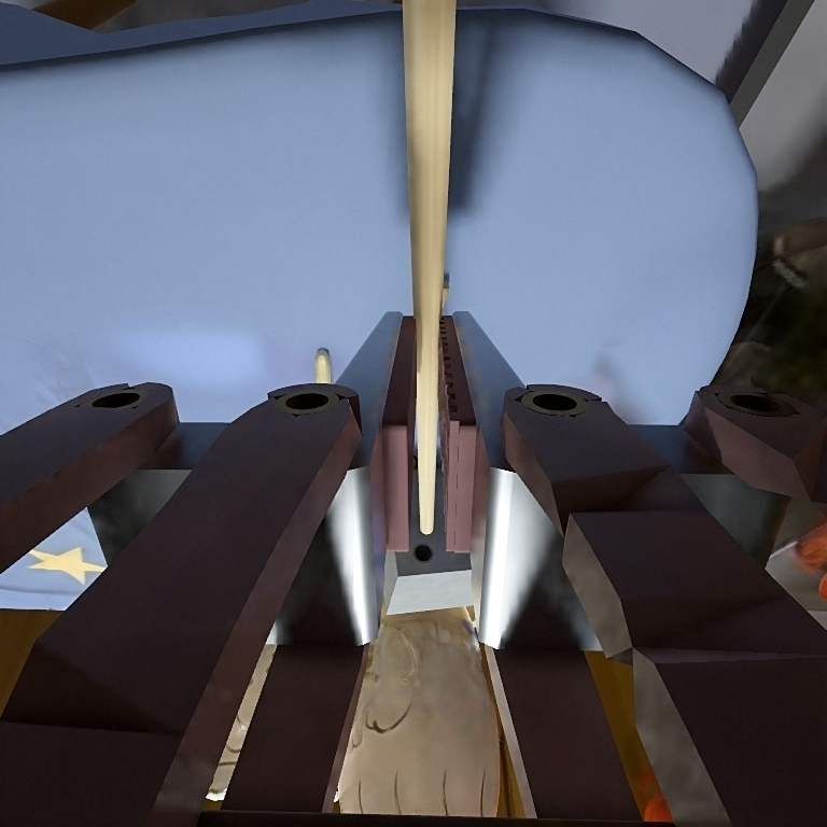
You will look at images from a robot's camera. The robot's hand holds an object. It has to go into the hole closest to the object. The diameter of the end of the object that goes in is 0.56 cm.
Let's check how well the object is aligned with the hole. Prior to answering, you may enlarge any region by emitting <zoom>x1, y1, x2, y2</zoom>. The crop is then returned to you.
<zoom>360, 470, 470, 580</zoom>
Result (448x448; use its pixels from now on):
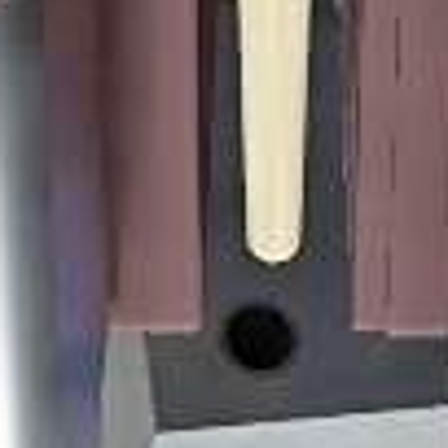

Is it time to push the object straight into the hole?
Not yet. Tilt the object's rear end 8° right and 6° to the far side, pivoting on its leading end. Shift the object 2 mm right and 6 mm to the near side. Then slide it straight in.
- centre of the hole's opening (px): (259, 337)
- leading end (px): (273, 240)
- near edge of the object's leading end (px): (265, 263)
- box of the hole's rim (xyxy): [225, 305, 294, 371]
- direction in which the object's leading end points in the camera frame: [0.02, 0.60, 0.80]
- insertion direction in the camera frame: [-0.14, 0.64, 0.76]
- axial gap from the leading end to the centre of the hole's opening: 10 mm
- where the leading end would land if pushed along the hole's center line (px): (258, 283)
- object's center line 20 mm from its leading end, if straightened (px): (307, 145)
